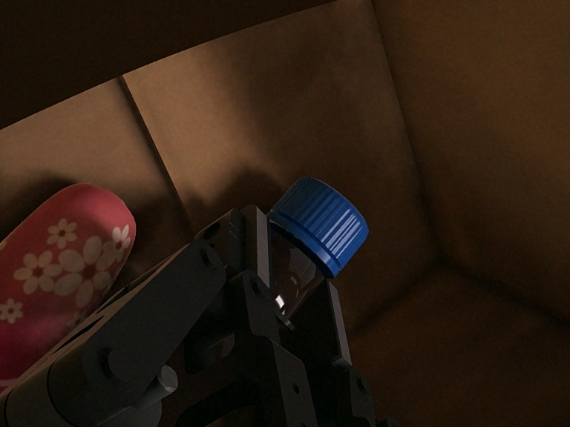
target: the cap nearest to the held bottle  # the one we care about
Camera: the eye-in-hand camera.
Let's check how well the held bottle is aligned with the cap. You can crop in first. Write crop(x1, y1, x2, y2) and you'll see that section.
crop(260, 190, 380, 310)
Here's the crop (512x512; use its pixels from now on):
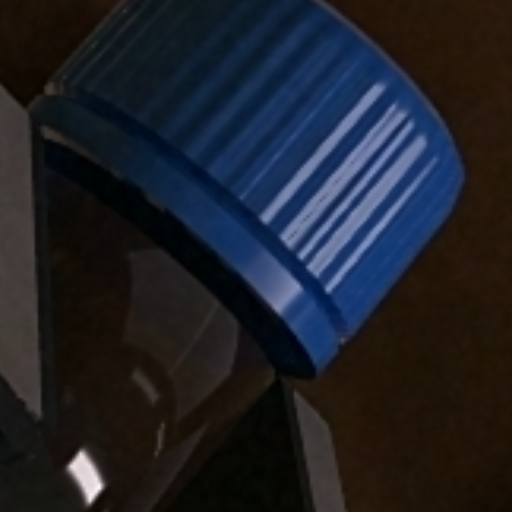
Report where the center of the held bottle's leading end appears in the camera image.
(145, 271)
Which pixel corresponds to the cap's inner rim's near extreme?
(183, 227)
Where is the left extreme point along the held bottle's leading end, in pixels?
(19, 162)
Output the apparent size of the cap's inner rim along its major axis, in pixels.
339 px
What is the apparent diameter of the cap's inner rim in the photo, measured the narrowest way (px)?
58 px
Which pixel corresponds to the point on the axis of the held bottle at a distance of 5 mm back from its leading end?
(103, 321)
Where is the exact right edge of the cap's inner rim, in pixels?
(294, 363)
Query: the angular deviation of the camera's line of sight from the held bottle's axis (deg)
80.9°
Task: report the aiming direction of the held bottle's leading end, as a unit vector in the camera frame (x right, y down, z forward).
[0.65, -0.74, 0.20]
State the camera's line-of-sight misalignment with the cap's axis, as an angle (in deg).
80.3°
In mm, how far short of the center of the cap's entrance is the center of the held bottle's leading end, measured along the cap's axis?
2.1 mm
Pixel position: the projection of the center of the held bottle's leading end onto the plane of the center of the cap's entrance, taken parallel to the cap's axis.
(163, 250)
